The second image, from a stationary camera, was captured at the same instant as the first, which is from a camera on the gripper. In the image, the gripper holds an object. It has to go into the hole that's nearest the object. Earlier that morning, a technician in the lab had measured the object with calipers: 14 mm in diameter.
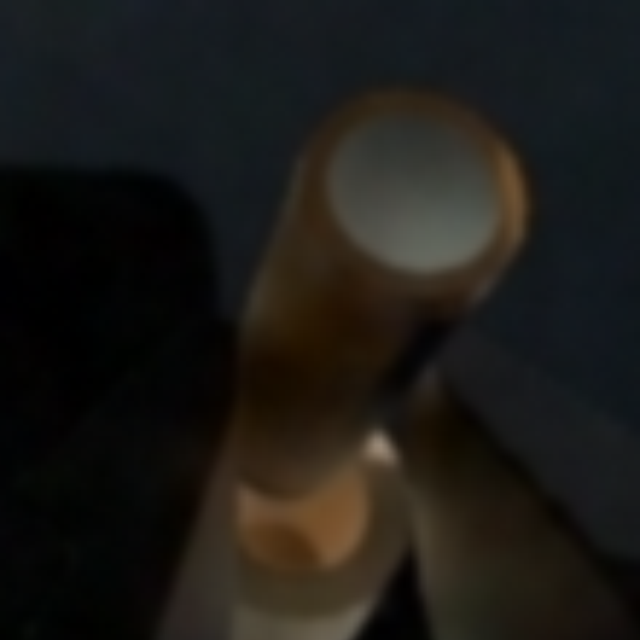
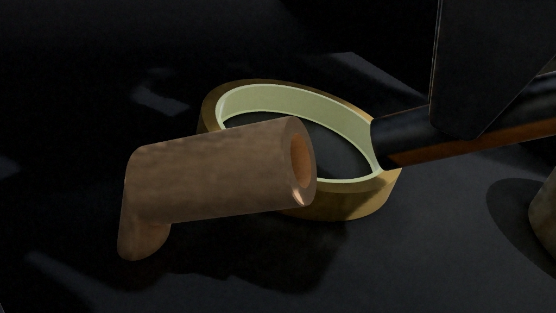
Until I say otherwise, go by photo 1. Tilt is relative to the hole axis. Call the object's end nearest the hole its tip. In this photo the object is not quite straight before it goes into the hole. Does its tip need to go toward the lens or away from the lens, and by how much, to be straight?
Toward the lens, 3.4°

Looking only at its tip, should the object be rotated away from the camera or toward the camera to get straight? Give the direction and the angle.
Toward the camera, 3.4°

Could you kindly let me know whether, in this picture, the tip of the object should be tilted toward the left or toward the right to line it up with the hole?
The tip should be tilted toward the right.
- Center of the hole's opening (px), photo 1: (297, 501)
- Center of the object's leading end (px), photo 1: (282, 430)
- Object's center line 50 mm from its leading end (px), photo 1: (414, 191)
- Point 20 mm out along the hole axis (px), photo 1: (324, 432)
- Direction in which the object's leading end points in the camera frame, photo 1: [-0.14, 0.44, 0.89]
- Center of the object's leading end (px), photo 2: (374, 146)
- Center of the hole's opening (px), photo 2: (301, 160)
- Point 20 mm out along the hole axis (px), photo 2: (374, 148)
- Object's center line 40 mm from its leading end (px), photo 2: (542, 106)
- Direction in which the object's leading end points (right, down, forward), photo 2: [-0.87, 0.22, 0.43]
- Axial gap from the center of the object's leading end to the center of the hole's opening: 19 mm
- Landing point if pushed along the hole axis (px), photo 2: (305, 157)
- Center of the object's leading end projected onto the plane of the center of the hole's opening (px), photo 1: (260, 497)
